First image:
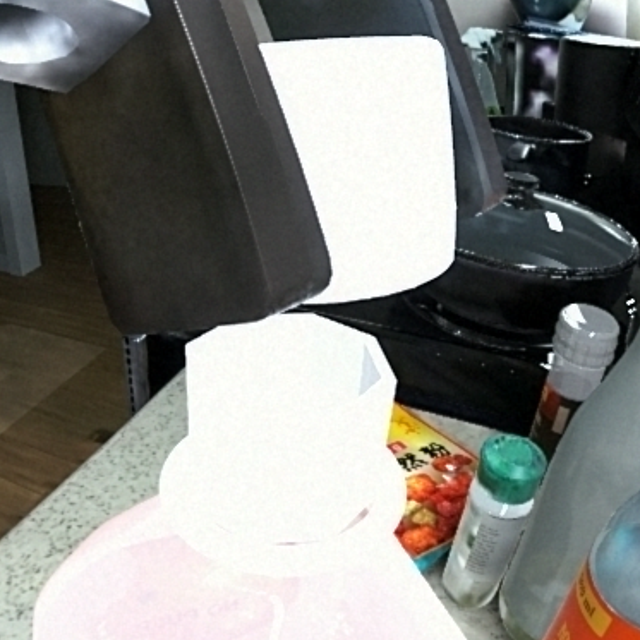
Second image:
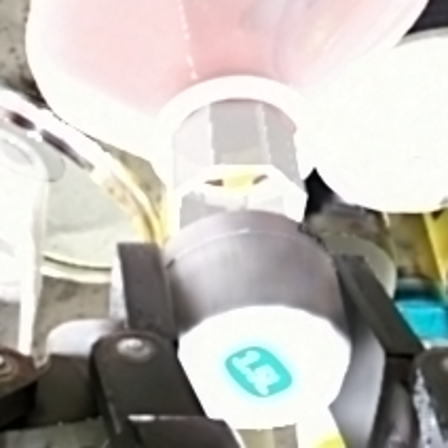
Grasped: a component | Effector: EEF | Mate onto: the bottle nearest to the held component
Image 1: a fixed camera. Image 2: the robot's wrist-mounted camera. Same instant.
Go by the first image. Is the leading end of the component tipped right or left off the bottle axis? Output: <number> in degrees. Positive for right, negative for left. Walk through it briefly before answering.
Leading end at [306, 253]
20 mm back along its center line: [292, 62]
If it were straight, that would be at [304, 63]
The difference has a component of 11.9 px left
At about 10.1 px/mm, that's 11.9 / 10.1 = 1.2 mm
Its tail end leans asin(1.2 / 20) = 3° that way, so its leading end points right
Answer: 3
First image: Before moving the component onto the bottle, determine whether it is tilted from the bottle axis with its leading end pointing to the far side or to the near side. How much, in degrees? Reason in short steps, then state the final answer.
Leading end at [306, 253]
20 mm back along its center line: [292, 62]
If it were straight, that would be at [304, 63]
The difference has a component of 1.7 px to the far side
At about 1.07 px/mm, that's 1.7 / 1.07 = 1.6 mm
Its tail end leans asin(1.6 / 20) = 5° that way, so its leading end points to the near side
Answer: near side, 5 deg
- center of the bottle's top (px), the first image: [287, 361]
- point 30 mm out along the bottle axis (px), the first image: [289, 101]
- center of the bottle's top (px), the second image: [235, 214]
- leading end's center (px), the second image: [241, 276]
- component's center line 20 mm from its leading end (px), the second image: [256, 362]
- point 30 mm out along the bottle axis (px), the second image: [248, 342]
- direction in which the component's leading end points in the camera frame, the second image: [0.07, -0.65, 0.76]
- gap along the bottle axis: 14.0 mm
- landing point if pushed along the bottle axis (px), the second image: [235, 220]
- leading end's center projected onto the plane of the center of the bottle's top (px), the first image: [301, 366]
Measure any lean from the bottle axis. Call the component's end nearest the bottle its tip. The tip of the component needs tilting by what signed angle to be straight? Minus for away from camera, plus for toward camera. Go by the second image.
+5°
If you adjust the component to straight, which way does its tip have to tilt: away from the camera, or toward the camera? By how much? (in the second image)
Toward the camera, 5 degrees
